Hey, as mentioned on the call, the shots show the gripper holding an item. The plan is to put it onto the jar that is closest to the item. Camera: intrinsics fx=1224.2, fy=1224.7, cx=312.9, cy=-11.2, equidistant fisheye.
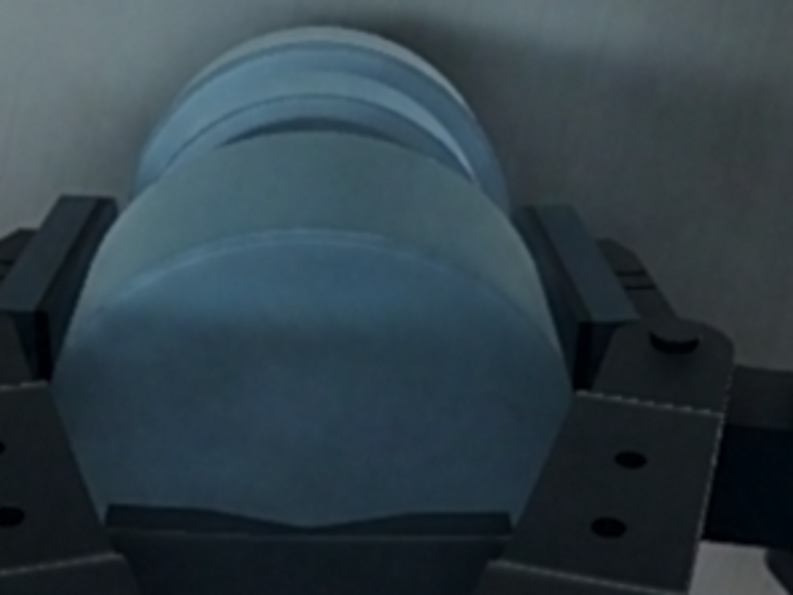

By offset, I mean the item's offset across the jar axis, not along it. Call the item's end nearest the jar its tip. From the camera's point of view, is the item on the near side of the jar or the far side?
The far side.

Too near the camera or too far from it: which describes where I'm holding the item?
Too far from it.

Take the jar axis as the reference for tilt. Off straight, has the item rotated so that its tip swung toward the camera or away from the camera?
Toward the camera

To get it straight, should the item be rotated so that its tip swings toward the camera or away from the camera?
Away from the camera
